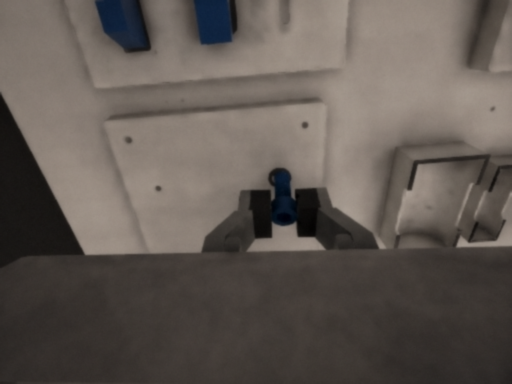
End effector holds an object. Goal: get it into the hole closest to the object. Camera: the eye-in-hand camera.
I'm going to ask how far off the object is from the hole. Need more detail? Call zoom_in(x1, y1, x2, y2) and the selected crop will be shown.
zoom_in(240, 140, 340, 240)
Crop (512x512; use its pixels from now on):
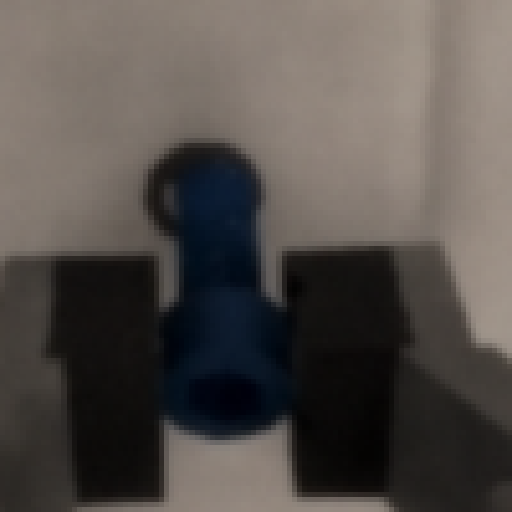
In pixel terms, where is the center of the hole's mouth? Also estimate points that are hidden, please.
[203, 194]
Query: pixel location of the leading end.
[214, 186]
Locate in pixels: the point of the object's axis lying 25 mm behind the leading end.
[222, 366]
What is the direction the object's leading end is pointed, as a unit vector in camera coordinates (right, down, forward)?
[0.03, -0.70, 0.71]
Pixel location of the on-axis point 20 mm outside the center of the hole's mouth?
[225, 288]
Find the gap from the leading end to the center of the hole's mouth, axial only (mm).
5.5 mm
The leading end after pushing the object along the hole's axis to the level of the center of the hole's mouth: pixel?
[208, 164]
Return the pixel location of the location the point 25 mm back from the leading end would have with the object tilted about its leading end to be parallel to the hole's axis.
[245, 312]
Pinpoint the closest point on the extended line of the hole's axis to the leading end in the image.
[208, 218]
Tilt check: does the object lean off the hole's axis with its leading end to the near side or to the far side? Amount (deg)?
Near side, 13°
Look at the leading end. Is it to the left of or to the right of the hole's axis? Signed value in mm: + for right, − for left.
1.3
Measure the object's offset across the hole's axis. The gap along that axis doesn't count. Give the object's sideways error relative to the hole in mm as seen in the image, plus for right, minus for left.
+1.3 mm
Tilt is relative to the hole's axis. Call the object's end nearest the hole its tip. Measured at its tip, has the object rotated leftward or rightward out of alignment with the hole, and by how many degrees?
Rightward, 7°
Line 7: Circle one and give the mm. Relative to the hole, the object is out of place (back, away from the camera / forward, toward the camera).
Forward, toward the camera, 3.5 mm
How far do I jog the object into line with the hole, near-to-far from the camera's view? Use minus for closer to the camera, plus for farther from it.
+3.5 mm
